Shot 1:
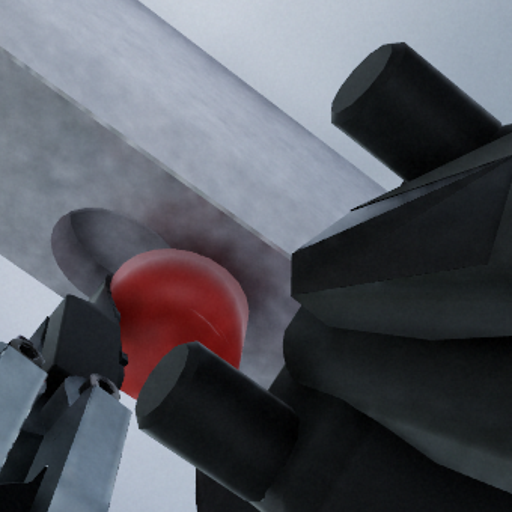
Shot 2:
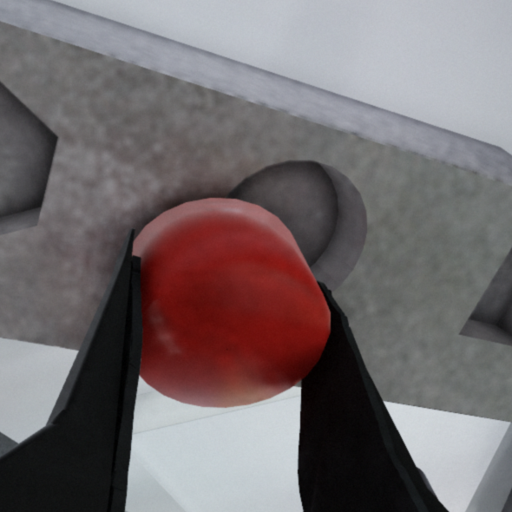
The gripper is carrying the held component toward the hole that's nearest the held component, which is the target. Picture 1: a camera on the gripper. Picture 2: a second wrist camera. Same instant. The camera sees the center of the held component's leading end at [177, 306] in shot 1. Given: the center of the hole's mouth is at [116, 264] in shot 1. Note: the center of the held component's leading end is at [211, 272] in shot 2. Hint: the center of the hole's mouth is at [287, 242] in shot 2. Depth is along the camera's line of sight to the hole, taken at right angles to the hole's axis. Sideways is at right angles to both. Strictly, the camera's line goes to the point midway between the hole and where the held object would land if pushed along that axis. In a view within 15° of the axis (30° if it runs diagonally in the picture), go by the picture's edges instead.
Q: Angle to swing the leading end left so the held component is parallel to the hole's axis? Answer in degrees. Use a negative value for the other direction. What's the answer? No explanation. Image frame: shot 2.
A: 12
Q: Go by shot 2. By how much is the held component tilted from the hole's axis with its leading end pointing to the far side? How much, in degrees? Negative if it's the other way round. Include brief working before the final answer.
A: Leading end at [211, 272]
10 mm back along its center line: [219, 312]
If it were straight, that would be at [228, 302]
The difference has a component of 4.0 px to the far side
At about 5.25 px/mm, that's 4.0 / 5.25 = 0.8 mm
Its back end leans asin(0.8 / 10) = 5° that way, so its leading end points to the near side
Answer: -5
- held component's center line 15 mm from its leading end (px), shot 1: [164, 352]
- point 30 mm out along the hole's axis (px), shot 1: [59, 362]
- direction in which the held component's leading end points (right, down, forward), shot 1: [0.26, -0.60, 0.76]
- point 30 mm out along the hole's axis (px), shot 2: [388, 337]
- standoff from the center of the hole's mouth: 5.8 mm
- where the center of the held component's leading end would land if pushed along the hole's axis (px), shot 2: [203, 257]
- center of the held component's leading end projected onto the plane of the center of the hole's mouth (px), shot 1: [186, 288]
